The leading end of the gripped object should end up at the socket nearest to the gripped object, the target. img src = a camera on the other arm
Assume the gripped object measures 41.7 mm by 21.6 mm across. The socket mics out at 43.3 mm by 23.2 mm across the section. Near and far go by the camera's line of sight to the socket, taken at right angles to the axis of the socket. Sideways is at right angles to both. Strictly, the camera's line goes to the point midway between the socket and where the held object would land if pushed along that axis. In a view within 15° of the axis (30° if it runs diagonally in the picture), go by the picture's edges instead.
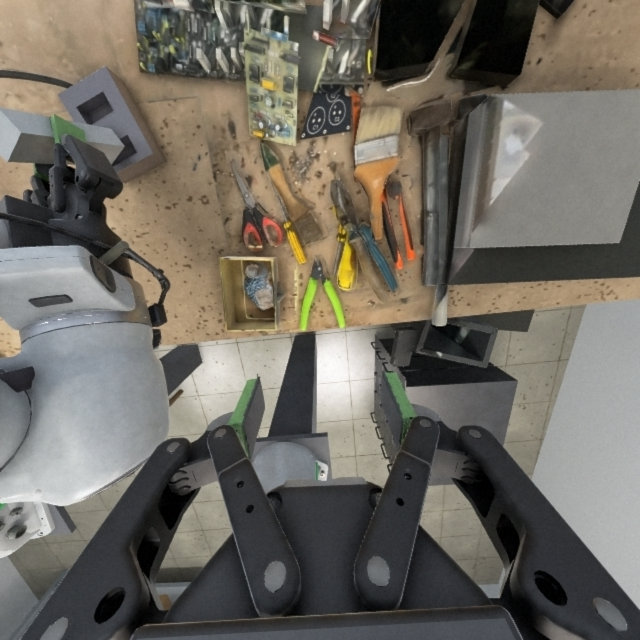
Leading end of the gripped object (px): (110, 148)

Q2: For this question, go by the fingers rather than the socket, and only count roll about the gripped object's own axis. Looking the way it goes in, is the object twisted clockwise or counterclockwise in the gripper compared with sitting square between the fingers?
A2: It's twisted counterclockwise in the gripper.

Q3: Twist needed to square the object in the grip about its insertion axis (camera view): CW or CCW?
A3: CW
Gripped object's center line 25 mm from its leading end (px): (91, 146)

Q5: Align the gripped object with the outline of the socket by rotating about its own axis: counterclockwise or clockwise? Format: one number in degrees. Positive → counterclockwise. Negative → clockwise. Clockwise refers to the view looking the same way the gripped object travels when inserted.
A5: -8

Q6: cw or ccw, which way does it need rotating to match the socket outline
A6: cw
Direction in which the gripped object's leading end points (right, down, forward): [0.13, -0.53, 0.84]
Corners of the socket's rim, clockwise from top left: (101, 149), (127, 134), (138, 153), (112, 167)
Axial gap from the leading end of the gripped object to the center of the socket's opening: 0.0111 m
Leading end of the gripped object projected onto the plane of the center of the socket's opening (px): (117, 152)

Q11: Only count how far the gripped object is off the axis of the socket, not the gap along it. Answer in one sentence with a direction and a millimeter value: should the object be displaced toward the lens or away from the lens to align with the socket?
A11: It should be displaced 2.8 mm toward the lens.

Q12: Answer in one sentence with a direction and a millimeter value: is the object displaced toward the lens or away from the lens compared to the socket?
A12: It is displaced 2.8 mm away from the lens.

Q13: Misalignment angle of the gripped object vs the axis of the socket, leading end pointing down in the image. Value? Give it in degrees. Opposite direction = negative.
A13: -17

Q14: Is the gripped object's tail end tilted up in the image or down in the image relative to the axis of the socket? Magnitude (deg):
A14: 17° down

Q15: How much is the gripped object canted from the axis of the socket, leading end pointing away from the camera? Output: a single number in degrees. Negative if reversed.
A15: -1
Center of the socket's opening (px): (119, 151)
